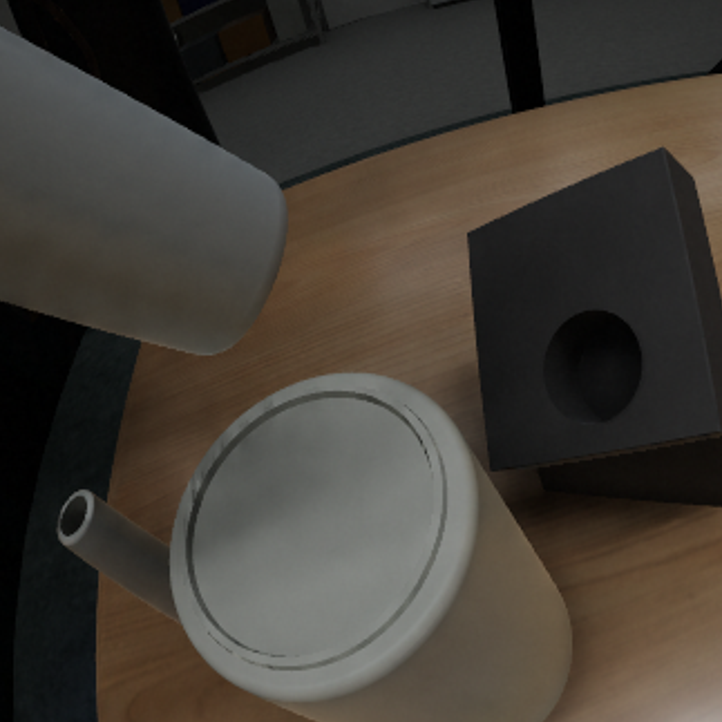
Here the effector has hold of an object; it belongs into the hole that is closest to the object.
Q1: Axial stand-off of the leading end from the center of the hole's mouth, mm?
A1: 97.2 mm
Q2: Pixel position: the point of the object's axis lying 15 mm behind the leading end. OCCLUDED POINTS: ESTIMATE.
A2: (138, 226)
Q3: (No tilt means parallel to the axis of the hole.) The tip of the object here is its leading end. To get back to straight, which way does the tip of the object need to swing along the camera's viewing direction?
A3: Toward the camera
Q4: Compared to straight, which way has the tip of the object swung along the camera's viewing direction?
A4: Away from the camera
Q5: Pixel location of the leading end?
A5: (235, 265)
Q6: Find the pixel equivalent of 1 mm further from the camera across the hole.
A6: 3.3
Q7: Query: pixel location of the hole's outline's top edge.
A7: (602, 310)
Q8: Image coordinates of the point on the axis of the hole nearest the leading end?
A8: (217, 295)
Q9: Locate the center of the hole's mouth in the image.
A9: (590, 366)
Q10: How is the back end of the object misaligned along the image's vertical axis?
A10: Tilted up
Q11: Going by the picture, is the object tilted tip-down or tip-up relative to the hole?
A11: tip-down
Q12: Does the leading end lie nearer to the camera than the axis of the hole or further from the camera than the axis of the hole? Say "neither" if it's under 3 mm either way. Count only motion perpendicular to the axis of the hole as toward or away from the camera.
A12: nearer
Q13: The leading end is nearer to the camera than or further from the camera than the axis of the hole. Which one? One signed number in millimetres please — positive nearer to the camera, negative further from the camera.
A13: 4.6
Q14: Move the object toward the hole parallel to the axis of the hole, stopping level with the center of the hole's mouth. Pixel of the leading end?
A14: (608, 353)
